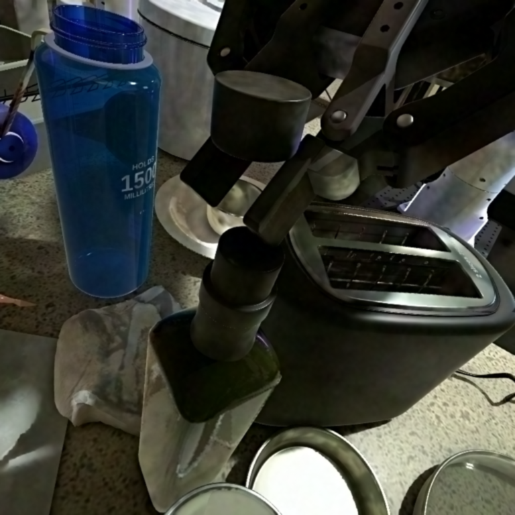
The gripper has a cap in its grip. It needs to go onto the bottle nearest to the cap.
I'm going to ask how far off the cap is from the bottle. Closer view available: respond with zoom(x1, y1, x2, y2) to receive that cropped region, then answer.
zoom(140, 50, 420, 330)
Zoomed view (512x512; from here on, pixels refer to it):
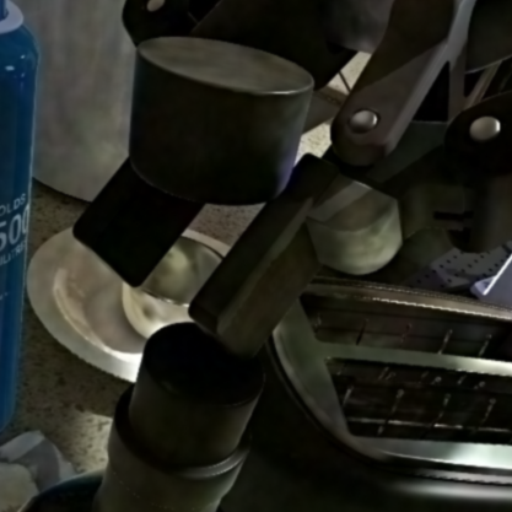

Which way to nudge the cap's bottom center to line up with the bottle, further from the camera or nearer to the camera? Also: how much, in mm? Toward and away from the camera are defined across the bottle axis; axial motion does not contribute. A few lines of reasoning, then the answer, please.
Bottom at (209, 171), bottle at (205, 361)
Gap along the axis ≈ 28.6 mm
Pushed straight on, it lands at (175, 293)
Its miss has a component of 55.1 px further from the camera
Scale that way ≈ 2.95 px/mm
Offset = 55.1 / 2.95 = 18.7 mm
=> 18.7 mm nearer

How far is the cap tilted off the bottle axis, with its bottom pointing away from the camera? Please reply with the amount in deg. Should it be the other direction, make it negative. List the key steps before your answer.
If it were straight, the cap would be seen about 66° from end-on
It's seen about 69° from end-on
Its top leans 69 - 66 = 3° further from the camera, so its bottom points nearer to the camera
=> -3

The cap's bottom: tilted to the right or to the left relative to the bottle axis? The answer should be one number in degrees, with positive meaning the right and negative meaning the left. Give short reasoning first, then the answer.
Bottom at (209, 171)
10 mm back along its center line: (217, 116)
If it were straight, that would be at (223, 119)
The difference has a component of 6.3 px to the left
At about 5.71 px/mm, that's 6.3 / 5.71 = 1.1 mm
Its top leans asin(1.1 / 10) = 6° that way, so its bottom points to the right
=> +6
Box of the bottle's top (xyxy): [144, 320, 265, 407]
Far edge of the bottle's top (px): (215, 324)
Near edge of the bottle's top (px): (194, 404)
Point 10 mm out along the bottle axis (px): (219, 322)
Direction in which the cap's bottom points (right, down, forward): [-0.16, 0.75, 0.64]
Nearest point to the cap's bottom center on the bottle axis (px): (249, 236)
